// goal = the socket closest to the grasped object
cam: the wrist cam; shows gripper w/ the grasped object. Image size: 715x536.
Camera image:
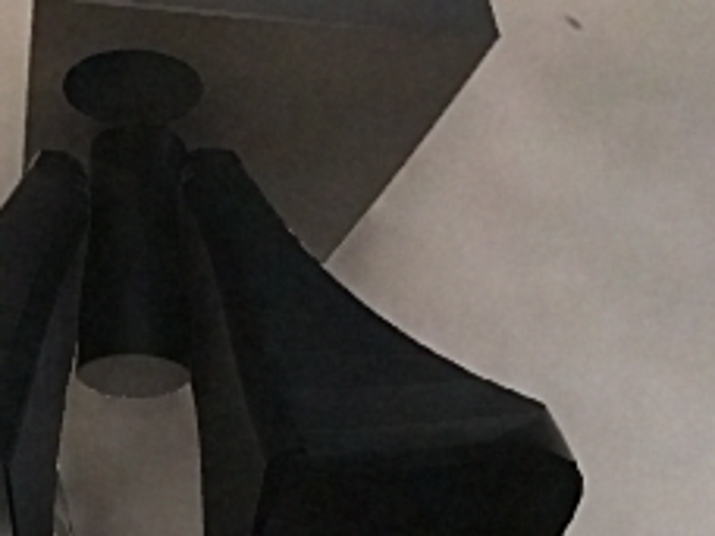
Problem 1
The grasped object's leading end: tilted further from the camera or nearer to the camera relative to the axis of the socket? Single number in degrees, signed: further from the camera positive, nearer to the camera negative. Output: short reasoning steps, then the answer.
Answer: If it were straight, the grasped object would be seen about 61° from end-on
It's seen about 52° from end-on
Its tail end leans 61 - 52 = 9° nearer to the camera, so its leading end points further from the camera
Answer: 9
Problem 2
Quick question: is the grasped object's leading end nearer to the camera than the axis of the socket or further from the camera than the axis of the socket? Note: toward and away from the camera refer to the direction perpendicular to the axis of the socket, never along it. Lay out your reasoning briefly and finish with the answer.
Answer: Leading end at [137, 153], socket at [132, 90]
Gap along the axis ≈ 3.5 mm
Pushed straight in, it lands at [138, 132]
Its miss has a component of 42.1 px further from the camera
Scale that way ≈ 3.71 px/mm
Offset = 42.1 / 3.71 = 11.3 mm
Answer: further
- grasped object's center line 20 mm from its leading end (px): [135, 271]
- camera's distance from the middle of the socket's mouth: 12.1 cm
